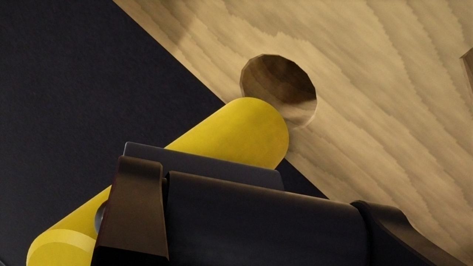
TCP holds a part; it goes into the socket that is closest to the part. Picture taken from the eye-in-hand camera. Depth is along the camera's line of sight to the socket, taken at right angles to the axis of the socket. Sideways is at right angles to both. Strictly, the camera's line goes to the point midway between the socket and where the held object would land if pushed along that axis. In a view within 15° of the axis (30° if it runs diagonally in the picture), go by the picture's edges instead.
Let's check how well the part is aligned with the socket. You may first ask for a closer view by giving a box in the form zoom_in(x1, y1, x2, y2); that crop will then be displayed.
zoom_in(140, 0, 340, 200)
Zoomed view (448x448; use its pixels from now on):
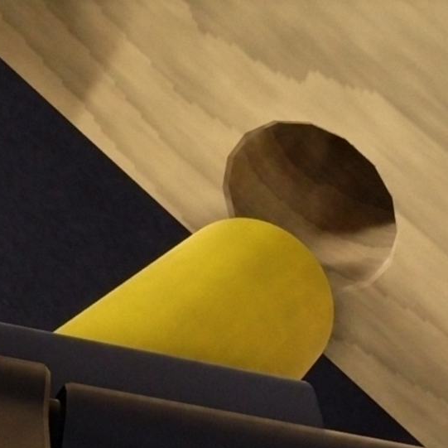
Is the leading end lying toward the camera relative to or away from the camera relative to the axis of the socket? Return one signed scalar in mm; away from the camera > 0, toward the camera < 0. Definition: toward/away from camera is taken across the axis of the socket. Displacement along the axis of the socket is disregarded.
+8.5
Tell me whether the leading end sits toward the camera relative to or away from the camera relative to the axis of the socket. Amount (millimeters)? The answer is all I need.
away, 8.5 mm
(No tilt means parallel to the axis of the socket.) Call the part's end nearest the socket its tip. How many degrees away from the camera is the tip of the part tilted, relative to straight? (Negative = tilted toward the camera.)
17°
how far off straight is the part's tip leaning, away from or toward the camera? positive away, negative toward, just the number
+17°
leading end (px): (253, 299)
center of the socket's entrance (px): (308, 210)
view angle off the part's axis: 29°
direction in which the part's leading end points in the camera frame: [0.38, -0.33, 0.86]
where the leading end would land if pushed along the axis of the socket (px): (275, 275)
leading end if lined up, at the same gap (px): (286, 233)
